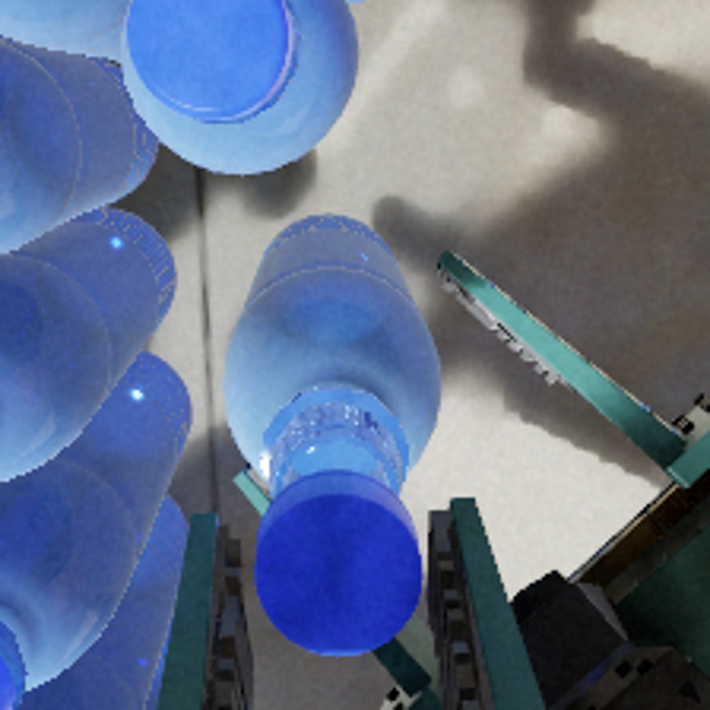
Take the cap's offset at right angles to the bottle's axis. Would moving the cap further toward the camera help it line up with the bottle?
Yes
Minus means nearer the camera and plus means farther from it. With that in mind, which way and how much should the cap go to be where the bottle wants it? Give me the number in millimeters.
-5.4 mm
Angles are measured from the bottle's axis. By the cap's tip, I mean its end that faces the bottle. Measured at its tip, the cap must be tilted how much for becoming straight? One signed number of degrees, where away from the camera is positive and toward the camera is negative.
-7°
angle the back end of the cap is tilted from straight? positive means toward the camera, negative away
+7°
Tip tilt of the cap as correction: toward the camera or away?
As correction, the tip should be tilted 7° toward the camera.
